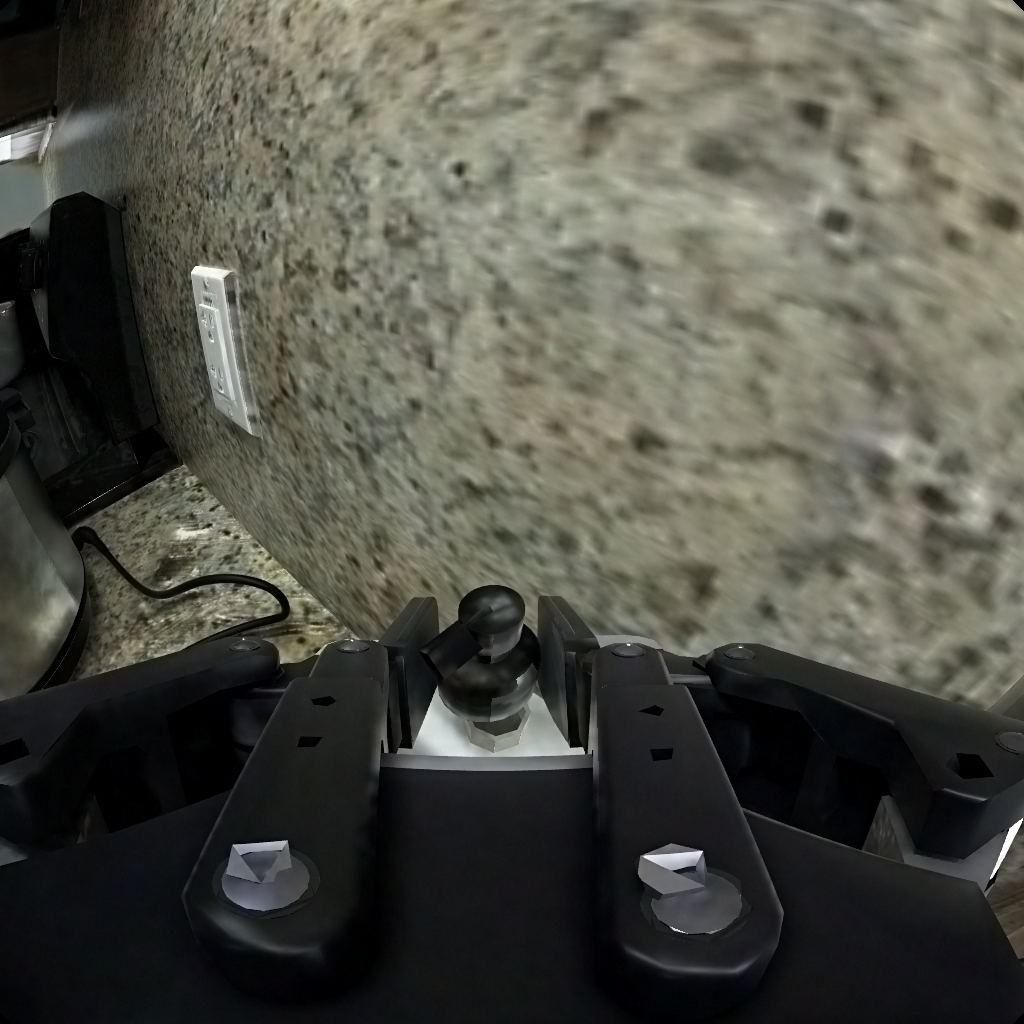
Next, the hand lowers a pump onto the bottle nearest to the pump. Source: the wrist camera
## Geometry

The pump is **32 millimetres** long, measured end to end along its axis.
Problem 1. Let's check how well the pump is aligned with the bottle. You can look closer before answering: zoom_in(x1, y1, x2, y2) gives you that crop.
zoom_in(380, 520, 640, 780)
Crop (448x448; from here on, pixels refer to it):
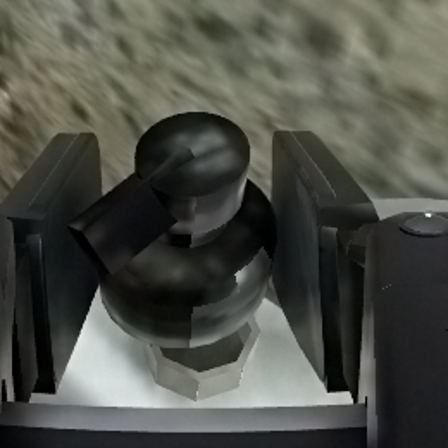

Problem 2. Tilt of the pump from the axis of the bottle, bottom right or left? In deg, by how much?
right, 1°

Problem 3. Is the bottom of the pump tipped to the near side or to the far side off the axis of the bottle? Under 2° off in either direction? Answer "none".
none

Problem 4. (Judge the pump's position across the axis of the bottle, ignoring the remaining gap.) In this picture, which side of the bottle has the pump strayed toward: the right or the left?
It has strayed toward the left.

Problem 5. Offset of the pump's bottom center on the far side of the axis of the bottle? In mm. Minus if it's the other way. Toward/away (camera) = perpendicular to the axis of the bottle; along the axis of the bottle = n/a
-2

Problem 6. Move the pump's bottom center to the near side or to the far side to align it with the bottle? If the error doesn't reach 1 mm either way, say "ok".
far side

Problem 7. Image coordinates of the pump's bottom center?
(184, 278)

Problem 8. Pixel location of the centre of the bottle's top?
(201, 327)

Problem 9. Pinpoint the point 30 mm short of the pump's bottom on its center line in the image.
(192, 153)

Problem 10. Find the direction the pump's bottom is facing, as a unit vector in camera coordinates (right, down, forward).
[-0.07, 0.77, 0.64]

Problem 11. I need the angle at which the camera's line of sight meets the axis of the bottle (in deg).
28°

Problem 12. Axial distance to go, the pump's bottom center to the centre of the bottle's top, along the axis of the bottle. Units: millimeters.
19 mm

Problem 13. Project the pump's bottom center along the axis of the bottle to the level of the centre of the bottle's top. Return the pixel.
(178, 335)

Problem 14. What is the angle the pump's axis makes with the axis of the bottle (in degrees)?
1°
